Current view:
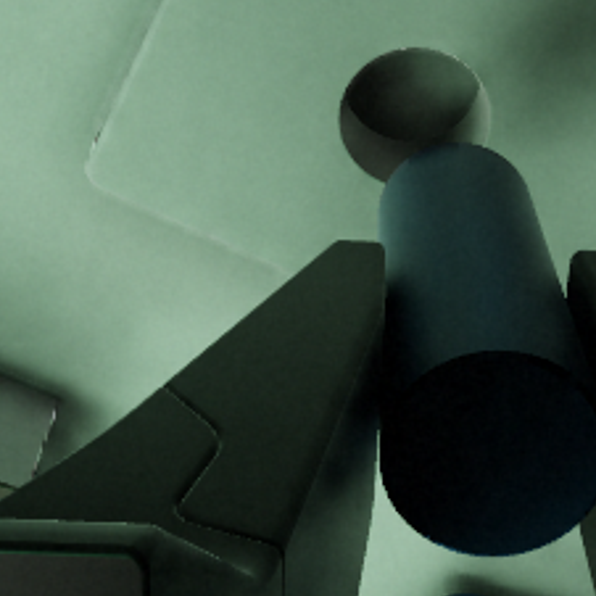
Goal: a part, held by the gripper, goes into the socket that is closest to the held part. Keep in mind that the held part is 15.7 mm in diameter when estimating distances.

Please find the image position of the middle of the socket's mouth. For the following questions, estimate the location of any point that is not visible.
(414, 119)
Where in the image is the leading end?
(455, 214)
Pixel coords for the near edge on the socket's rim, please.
(406, 48)
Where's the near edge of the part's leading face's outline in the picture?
(446, 141)
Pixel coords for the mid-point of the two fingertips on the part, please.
(461, 305)
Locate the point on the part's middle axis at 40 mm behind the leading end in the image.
(485, 397)
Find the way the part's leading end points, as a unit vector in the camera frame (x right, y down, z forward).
[-0.01, -0.31, 0.95]
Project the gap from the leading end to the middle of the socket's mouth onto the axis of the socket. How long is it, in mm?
17 mm
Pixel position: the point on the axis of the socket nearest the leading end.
(420, 183)
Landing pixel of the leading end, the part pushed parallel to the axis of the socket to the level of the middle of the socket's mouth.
(445, 148)
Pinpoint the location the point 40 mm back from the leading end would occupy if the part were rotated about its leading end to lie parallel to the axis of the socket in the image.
(487, 449)
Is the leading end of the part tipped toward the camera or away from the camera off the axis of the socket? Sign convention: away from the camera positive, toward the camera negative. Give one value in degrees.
6
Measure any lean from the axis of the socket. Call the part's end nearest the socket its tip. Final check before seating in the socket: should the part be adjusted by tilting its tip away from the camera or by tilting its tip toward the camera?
It should be adjusted by tilting its tip 6° toward the camera.
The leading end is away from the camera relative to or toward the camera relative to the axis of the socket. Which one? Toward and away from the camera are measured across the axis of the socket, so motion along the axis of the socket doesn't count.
Away
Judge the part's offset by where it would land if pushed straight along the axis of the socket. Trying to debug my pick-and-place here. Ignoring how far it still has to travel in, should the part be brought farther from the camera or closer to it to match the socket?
Closer
